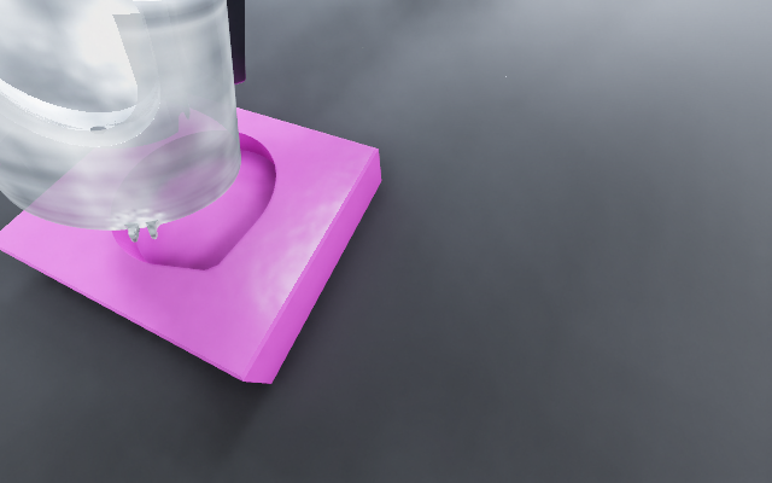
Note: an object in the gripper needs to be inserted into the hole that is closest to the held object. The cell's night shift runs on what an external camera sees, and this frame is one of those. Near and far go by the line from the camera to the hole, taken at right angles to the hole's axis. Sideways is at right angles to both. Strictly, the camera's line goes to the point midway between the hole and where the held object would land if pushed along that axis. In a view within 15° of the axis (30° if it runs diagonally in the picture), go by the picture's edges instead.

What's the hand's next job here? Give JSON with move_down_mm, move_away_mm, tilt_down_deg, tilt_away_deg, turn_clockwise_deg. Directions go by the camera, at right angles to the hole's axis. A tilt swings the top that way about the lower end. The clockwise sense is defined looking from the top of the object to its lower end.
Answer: {"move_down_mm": -4.7, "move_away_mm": -1.4, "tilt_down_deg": 20, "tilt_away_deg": 10, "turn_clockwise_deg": 0}
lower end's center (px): (135, 158)
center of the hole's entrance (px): (195, 193)
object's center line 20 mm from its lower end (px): (107, 95)
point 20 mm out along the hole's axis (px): (156, 155)
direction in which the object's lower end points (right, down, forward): [-0.30, 0.57, 0.76]
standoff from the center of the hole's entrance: 21.9 mm
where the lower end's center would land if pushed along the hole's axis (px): (182, 200)
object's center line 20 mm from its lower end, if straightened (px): (69, 100)
